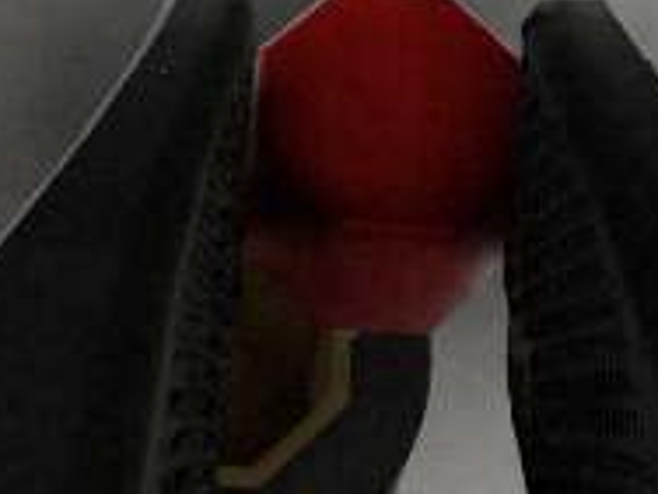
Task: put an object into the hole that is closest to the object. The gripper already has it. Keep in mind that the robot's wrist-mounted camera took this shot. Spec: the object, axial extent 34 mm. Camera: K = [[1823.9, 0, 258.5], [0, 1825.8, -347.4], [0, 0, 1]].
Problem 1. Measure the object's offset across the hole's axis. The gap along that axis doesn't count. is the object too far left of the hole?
no
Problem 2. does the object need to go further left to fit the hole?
yes
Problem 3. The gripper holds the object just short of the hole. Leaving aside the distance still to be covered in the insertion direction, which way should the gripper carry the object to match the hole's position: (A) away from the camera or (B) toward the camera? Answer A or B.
A
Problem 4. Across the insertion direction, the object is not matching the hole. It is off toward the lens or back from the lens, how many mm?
Toward the lens, 3.2 mm.
